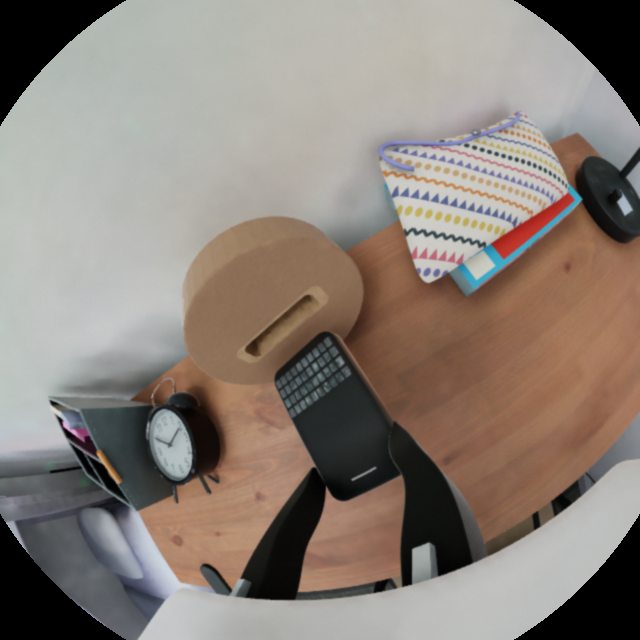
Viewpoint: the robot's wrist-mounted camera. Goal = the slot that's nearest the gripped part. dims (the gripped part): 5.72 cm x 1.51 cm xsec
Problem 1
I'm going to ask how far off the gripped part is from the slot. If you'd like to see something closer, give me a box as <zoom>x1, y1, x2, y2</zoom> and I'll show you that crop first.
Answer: <zoom>180, 210, 520, 550</zoom>
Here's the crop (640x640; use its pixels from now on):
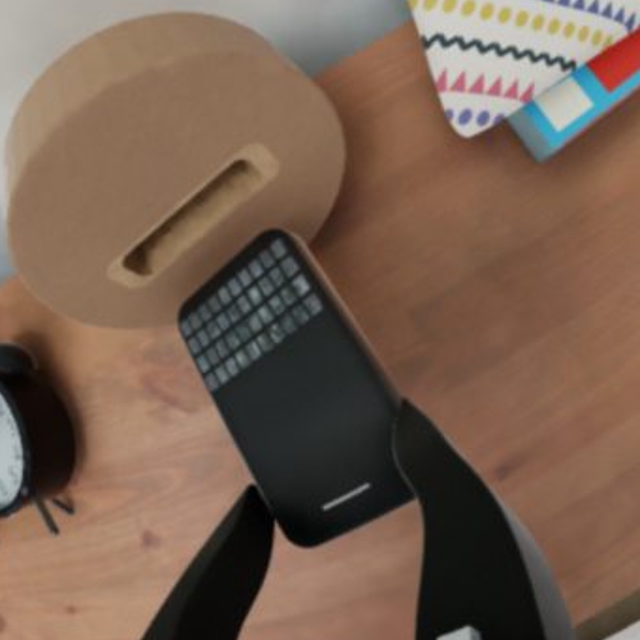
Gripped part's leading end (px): (228, 269)
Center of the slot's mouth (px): (191, 221)
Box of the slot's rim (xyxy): [122, 160, 261, 276]
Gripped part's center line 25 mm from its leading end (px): (259, 326)
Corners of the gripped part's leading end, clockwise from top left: (174, 306), (266, 223), (285, 230), (196, 308)
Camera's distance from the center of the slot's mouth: 17.0 cm
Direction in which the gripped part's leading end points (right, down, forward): [-0.46, -0.73, 0.51]
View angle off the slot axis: 48°
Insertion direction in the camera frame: [-0.43, -0.65, 0.63]
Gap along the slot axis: 11.7 mm
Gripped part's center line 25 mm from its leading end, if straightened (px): (257, 323)
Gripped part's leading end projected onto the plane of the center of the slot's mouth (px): (216, 247)
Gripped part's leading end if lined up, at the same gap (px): (202, 244)
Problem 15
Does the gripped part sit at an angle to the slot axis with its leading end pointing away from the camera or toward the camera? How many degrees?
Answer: Toward, 8°
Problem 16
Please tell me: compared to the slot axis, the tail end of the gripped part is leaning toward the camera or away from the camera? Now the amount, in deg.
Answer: Away, 8°
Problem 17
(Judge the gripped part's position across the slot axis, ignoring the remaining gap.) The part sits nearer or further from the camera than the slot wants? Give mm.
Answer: Further, 19.9 mm.
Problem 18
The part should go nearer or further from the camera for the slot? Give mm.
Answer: Nearer, 19.9 mm.
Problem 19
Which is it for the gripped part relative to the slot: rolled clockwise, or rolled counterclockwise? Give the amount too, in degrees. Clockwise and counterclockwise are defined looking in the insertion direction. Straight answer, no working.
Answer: Counterclockwise, 10°
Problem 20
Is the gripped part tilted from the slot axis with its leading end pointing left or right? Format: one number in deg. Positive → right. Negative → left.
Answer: 0
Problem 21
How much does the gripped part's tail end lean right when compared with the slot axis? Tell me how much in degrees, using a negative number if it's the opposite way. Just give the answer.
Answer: 0
